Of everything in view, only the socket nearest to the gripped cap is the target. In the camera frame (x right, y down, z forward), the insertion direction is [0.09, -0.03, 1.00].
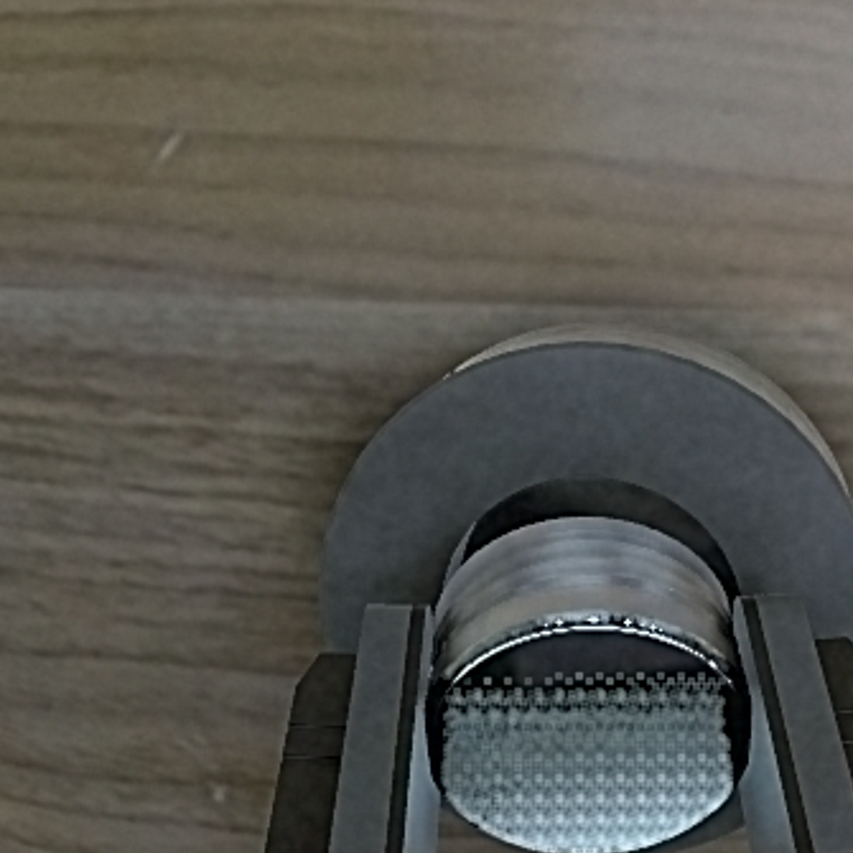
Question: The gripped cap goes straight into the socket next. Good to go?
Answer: No. Tilt the gripped cap's back end 13 degrees left and 13 degrees closer to the camera, pivoting on its leading end. Then slide it straight in.
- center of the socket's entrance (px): (590, 622)
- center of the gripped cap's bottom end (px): (583, 643)
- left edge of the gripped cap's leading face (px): (434, 614)
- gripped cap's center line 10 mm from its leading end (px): (586, 697)
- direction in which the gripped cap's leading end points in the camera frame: [-0.06, -0.31, 0.95]
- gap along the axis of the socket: 6 mm
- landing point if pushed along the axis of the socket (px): (589, 624)
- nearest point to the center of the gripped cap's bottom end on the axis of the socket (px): (584, 641)
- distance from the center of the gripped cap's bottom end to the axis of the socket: 0 mm
